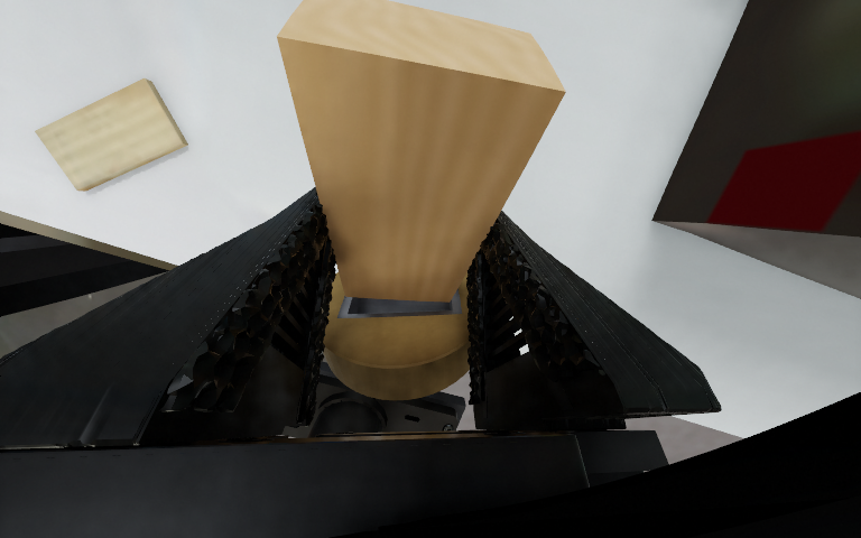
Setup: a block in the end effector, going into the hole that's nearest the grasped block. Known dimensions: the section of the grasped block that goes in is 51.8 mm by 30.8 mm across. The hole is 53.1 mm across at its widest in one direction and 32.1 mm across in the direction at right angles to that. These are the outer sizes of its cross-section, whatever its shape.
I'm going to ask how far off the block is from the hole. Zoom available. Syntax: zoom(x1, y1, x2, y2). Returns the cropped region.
zoom(230, 0, 610, 380)
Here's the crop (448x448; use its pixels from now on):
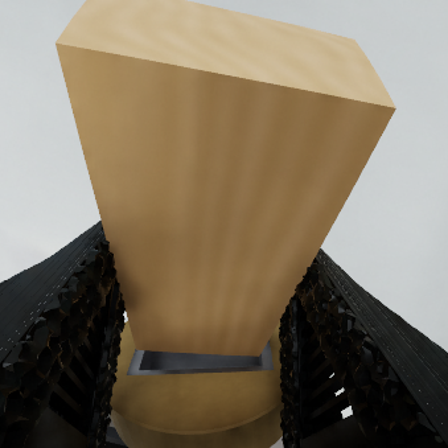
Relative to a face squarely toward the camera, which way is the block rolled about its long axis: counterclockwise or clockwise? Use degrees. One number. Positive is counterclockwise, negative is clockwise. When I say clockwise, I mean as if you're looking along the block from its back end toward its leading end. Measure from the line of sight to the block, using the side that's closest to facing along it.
+4
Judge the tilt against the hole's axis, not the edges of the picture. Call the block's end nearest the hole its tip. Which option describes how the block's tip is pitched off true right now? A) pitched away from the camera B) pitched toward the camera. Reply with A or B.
A
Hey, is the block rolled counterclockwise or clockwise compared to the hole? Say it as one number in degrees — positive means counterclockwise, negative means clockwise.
+1
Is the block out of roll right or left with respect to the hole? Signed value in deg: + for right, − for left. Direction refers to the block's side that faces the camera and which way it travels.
+1
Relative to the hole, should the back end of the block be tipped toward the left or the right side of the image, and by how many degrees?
Toward the left side, 7 degrees
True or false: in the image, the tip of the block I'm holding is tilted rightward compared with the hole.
False
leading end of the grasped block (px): [201, 322]
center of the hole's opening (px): [203, 344]
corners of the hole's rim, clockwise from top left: [153, 325], [257, 322], [263, 366], [137, 370]
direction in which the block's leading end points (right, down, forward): [-0.16, 0.52, 0.84]
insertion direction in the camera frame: [0.02, 0.82, 0.57]
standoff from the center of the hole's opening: 12 mm
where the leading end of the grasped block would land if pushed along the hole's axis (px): [203, 344]
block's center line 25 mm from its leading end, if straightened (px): [195, 271]
